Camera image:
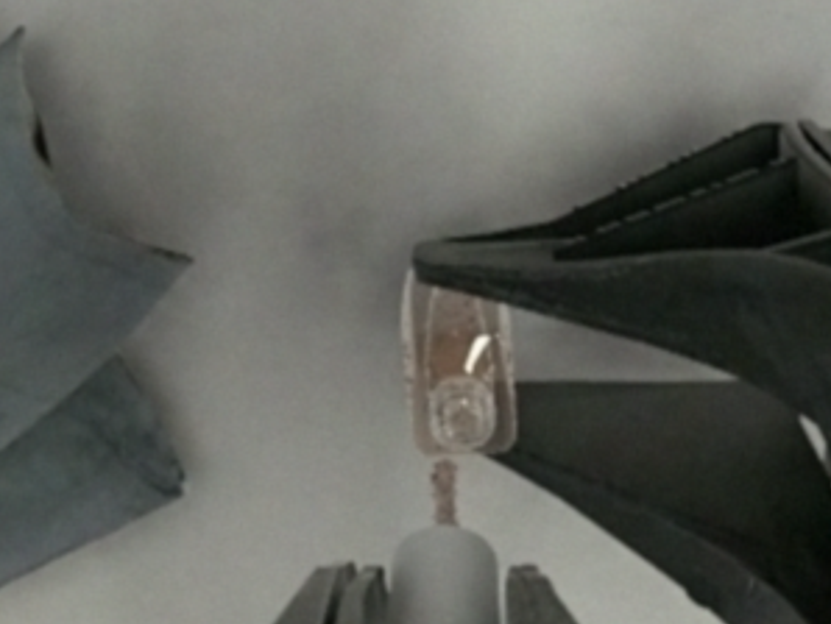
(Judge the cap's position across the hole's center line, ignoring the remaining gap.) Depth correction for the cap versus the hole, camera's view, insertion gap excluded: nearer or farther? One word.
farther
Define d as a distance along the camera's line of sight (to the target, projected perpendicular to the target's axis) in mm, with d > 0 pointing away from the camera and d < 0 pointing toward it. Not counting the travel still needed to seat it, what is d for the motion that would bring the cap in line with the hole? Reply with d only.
4.1
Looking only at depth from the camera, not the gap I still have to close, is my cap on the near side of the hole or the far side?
It's on the near side.
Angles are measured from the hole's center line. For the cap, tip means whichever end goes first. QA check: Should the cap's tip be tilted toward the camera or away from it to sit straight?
The tip should be tilted 4° away from the camera.
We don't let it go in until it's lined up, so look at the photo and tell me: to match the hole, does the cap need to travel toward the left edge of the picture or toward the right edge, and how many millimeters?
Toward the right edge, 3.0 mm
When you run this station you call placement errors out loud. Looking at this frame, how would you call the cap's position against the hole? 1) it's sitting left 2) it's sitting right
1
